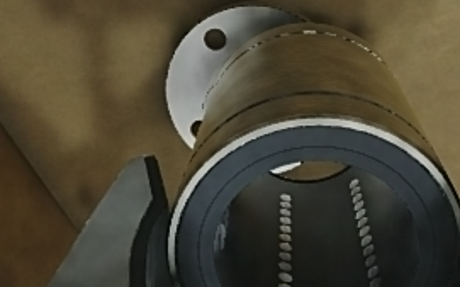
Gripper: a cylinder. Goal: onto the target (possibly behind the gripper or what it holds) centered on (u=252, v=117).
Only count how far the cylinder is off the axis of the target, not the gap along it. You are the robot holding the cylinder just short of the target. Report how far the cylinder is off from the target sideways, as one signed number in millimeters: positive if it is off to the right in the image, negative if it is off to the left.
+14.6 mm

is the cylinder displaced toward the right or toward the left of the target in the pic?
toward the right

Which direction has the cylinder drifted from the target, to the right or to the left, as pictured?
It has drifted to the right.

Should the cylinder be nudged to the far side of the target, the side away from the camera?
Yes
